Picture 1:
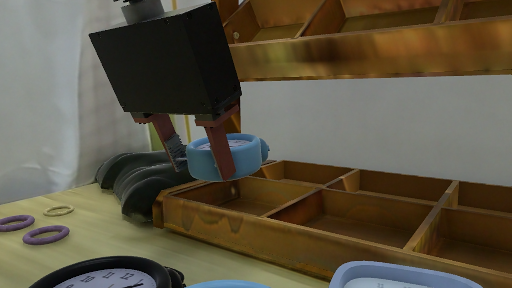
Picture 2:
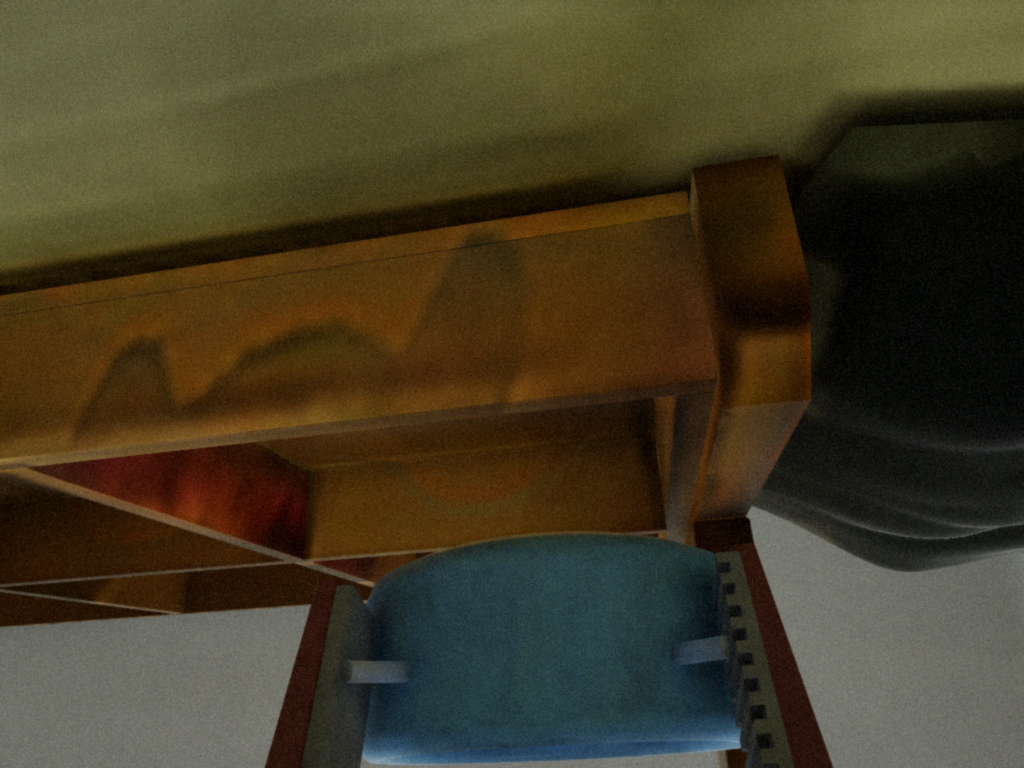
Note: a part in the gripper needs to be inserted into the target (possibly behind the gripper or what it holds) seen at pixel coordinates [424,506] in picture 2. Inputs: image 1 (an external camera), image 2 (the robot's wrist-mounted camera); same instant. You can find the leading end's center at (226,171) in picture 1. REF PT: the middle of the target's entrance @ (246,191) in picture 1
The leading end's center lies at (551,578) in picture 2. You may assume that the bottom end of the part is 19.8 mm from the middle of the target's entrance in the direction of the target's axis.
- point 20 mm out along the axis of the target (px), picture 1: (245,174)
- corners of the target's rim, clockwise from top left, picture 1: (170,195), (236,175), (317,187), (260,216)
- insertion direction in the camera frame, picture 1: [0.01, 0.99, 0.15]
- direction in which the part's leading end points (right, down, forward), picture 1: [0.09, 0.97, 0.23]
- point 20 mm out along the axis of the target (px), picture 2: (424,587)
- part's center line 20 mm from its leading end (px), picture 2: (557,667)
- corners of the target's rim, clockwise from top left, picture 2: (20,467), (678,394), (668,529), (303,559)
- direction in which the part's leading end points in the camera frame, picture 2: [-0.04, -0.87, 0.49]
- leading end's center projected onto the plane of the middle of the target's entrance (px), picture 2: (545,497)
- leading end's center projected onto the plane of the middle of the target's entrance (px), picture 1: (226,187)
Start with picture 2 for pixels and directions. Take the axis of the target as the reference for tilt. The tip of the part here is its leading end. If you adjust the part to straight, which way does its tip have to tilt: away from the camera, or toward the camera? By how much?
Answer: Toward the camera, 7 degrees
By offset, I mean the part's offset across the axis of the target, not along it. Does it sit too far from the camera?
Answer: No.
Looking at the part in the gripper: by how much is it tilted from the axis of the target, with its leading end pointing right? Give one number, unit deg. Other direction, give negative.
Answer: 1
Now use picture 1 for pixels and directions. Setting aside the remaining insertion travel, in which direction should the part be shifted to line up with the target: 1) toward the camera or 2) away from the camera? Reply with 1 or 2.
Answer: 1
